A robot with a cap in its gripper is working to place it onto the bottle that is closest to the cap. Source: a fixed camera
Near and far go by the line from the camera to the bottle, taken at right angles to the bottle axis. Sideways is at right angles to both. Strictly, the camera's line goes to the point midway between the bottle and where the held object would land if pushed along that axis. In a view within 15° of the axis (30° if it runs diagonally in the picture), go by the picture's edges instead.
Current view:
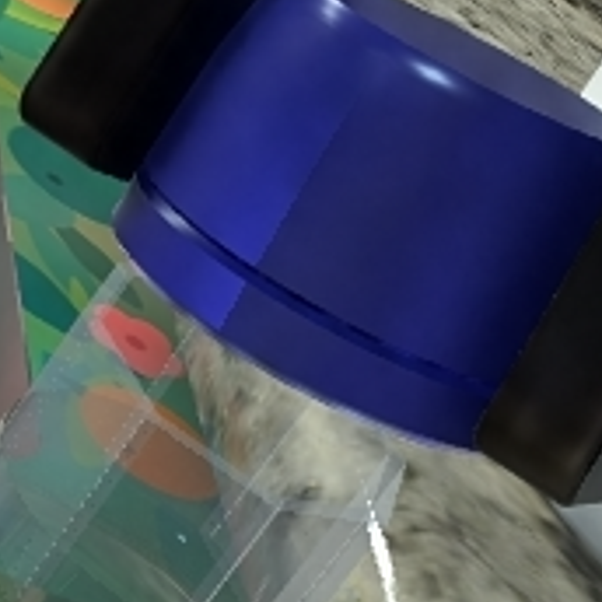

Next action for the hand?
Swing the cap's rear end 7° to the right and 9° toward the viewer, pivoting on its leading end. Move the cap 1.4 mm to the left and 1.8 mm toward the viewer. Then slide it straight on.

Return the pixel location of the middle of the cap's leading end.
(315, 334)

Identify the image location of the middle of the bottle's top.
(249, 389)

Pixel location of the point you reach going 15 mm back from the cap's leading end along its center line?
(422, 140)

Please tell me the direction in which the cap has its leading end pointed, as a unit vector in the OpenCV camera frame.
[-0.45, 0.87, 0.20]

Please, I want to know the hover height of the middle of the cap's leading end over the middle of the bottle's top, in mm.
5.3

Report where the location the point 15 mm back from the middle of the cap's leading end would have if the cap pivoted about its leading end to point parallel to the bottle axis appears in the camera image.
(442, 162)

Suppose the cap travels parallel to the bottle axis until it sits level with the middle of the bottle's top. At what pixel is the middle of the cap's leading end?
(273, 393)

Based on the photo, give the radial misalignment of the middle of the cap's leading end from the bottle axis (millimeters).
2.3
